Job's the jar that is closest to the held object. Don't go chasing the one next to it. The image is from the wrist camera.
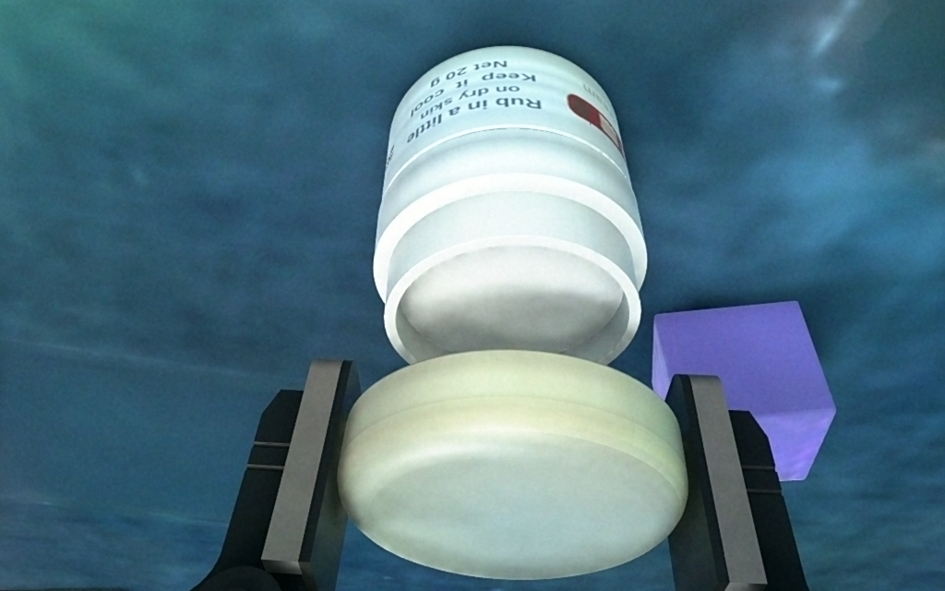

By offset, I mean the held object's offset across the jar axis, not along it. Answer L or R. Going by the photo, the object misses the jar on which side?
L

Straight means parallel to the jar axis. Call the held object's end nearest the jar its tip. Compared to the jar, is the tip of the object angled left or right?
Right.

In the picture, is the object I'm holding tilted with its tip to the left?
No

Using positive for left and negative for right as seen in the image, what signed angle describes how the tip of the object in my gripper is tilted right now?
-3°

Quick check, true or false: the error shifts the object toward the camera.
False

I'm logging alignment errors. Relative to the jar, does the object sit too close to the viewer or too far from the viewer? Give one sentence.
It sits too far from the viewer.
